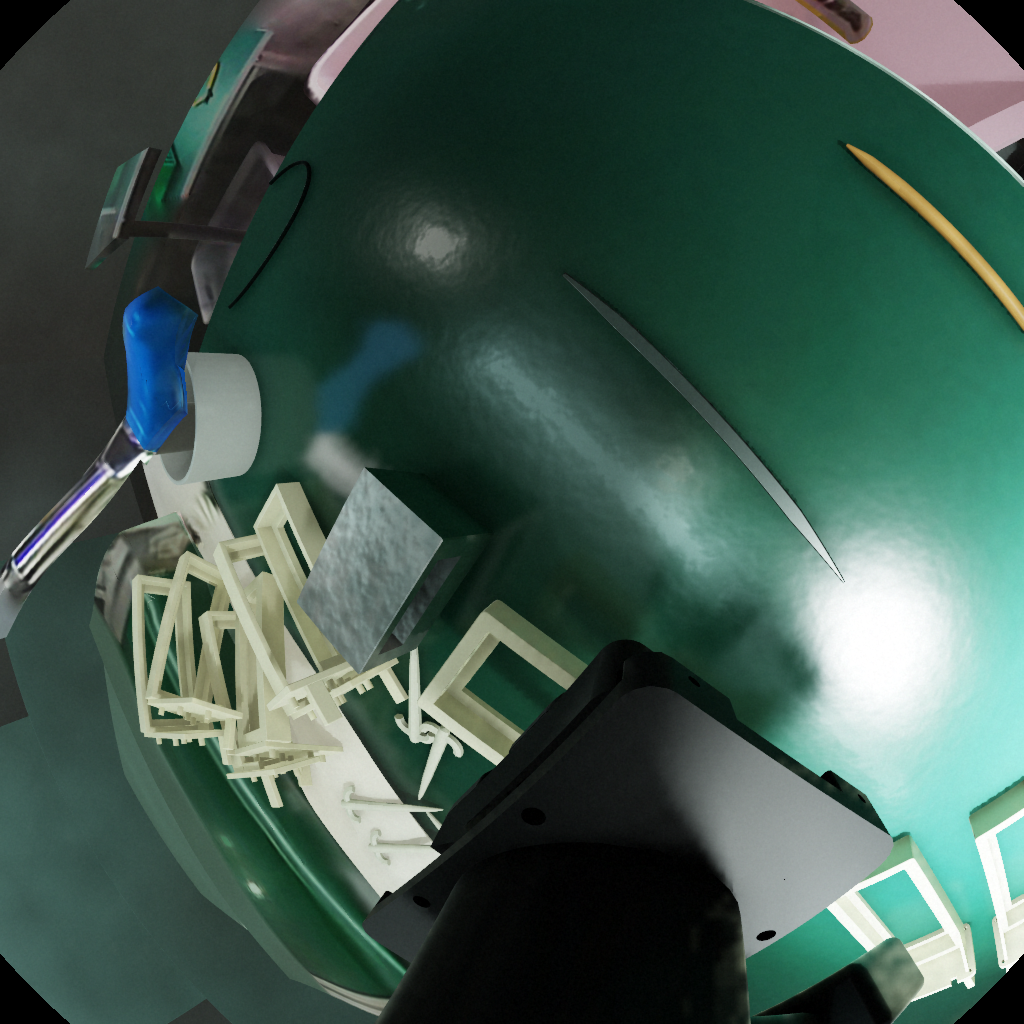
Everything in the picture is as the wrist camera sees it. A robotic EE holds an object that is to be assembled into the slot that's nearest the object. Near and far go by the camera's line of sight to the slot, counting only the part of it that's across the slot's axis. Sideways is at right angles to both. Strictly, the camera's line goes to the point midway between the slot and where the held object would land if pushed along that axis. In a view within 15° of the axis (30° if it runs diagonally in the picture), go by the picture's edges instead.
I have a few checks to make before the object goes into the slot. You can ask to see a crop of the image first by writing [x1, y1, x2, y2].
[290, 500, 580, 790]
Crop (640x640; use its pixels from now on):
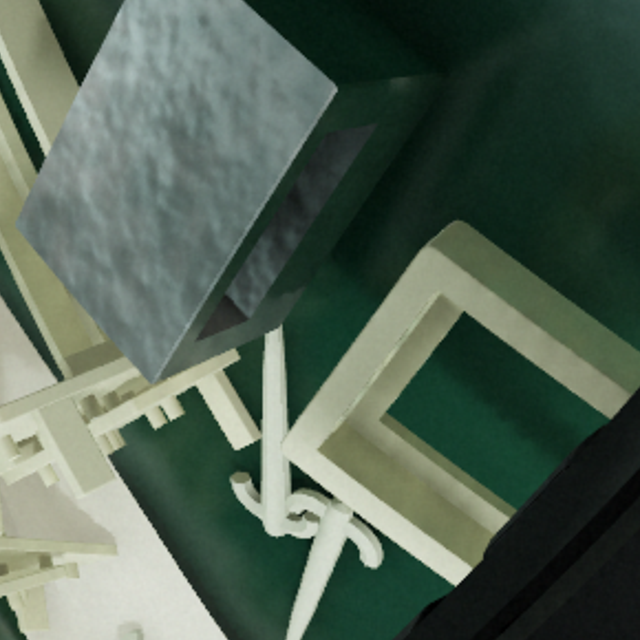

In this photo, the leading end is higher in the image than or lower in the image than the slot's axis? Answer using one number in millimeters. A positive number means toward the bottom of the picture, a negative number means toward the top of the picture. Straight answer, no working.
+3.1

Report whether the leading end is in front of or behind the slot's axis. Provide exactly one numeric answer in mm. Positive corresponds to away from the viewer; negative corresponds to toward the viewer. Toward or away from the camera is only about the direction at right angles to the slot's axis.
-9.4

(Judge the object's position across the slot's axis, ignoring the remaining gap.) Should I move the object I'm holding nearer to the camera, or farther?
I should move it farther.

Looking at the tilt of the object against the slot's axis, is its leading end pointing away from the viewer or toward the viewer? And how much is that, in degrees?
toward, 6.9°

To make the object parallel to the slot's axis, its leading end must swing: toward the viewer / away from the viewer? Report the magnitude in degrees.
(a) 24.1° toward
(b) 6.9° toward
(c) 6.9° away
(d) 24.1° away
c

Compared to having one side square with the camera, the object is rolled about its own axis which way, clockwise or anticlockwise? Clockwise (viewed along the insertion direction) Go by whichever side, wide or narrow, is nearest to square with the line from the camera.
anticlockwise

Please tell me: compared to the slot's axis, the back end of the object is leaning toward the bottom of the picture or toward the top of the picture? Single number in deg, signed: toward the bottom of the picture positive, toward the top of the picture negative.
-4.8

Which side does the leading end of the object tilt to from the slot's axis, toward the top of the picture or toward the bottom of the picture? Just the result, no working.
down
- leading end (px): (363, 336)
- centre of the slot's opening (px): (283, 236)
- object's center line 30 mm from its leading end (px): (499, 440)
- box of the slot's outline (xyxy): [193, 123, 378, 343]
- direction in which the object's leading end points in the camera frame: [-0.79, -0.58, 0.17]
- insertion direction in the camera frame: [-0.74, -0.60, 0.31]
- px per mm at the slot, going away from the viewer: 1.7
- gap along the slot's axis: 26.7 mm
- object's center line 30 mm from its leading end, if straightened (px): (490, 451)
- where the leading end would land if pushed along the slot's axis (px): (260, 236)
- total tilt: 8.4°
